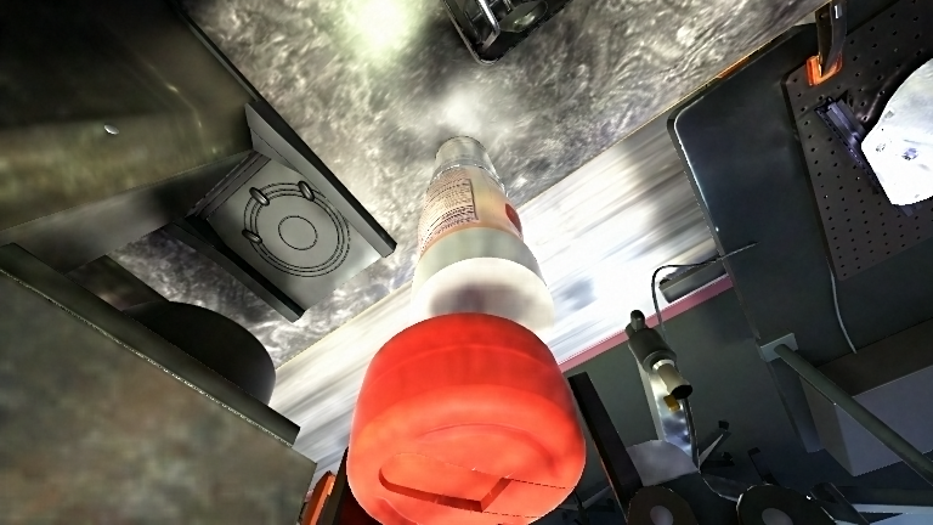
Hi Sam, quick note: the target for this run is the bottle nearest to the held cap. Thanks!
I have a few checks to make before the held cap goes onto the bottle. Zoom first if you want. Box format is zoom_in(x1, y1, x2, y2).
zoom_in(240, 95, 670, 525)
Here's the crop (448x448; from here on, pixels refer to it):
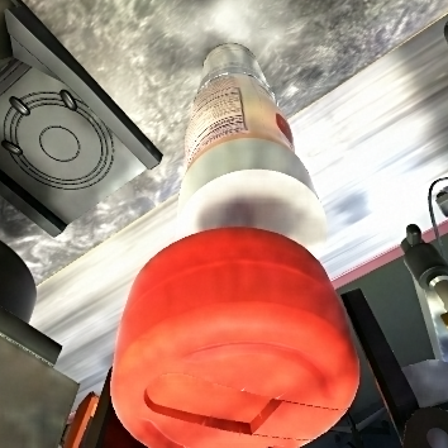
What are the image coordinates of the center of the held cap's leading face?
[231, 310]
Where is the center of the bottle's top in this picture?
[251, 239]
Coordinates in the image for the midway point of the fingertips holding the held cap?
[239, 323]
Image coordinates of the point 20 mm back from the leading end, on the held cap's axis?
[233, 364]
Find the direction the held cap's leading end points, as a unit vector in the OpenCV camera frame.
[-0.06, -0.47, 0.88]
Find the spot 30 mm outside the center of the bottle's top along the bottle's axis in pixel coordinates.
[258, 294]
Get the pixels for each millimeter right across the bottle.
2.3
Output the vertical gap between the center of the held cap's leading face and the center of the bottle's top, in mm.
31.0
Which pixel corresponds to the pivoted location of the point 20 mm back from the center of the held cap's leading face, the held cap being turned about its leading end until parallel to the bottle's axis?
[232, 364]
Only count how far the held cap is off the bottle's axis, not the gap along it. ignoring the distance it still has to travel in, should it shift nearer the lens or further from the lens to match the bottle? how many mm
nearer the lens, 6.1 mm
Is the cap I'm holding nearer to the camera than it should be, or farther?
It's farther than it should be.
